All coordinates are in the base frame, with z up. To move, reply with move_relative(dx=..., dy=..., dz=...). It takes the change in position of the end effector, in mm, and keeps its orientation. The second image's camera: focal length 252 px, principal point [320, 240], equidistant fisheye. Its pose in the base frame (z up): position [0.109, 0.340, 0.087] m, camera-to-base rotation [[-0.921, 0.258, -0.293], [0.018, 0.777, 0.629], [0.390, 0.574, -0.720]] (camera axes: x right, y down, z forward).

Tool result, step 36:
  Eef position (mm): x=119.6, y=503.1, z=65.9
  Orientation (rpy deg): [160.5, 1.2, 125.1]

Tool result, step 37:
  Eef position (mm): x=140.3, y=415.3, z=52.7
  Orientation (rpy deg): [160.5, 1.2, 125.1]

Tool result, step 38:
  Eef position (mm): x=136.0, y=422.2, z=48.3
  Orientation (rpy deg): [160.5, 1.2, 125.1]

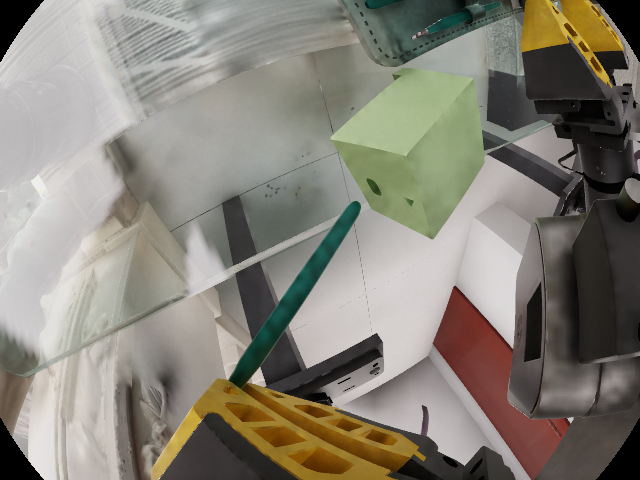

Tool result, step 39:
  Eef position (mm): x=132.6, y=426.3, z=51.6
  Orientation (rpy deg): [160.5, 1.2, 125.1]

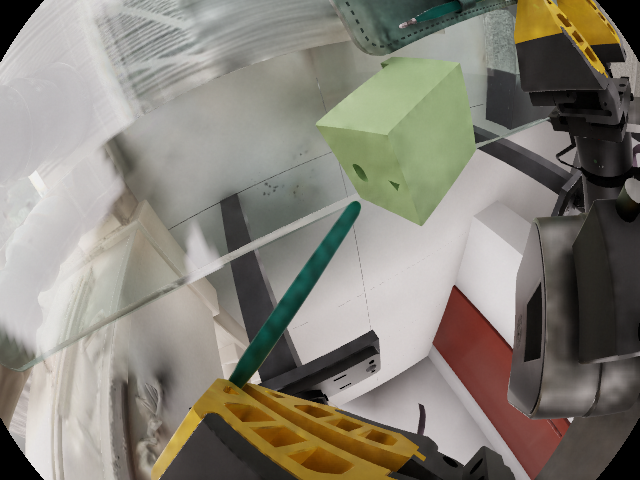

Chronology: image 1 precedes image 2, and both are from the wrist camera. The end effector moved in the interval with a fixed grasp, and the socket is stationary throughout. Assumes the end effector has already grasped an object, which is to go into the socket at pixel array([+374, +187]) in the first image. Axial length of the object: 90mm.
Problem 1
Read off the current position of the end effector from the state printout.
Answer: x=132.6, y=426.3, z=51.6
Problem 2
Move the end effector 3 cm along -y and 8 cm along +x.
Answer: move_relative(dx=80.0, dy=-30.0, dz=0.0)
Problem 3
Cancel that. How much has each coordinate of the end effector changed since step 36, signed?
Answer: x=13.0, y=-76.8, z=-14.3
